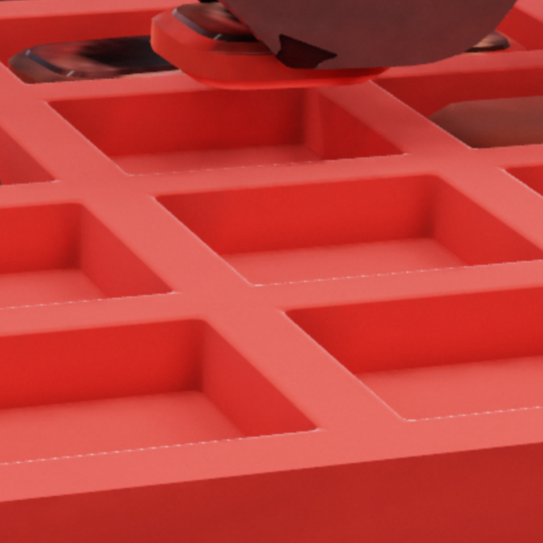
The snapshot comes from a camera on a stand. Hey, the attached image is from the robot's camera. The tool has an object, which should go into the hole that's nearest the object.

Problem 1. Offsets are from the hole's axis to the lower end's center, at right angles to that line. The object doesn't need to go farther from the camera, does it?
No, it doesn't.
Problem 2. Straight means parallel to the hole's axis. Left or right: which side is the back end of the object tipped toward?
Right
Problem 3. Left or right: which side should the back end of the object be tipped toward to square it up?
Left
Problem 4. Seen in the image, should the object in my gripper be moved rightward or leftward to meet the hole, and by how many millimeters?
Leftward, 8.1 mm
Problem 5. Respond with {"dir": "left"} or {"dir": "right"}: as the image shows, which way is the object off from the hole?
{"dir": "right"}
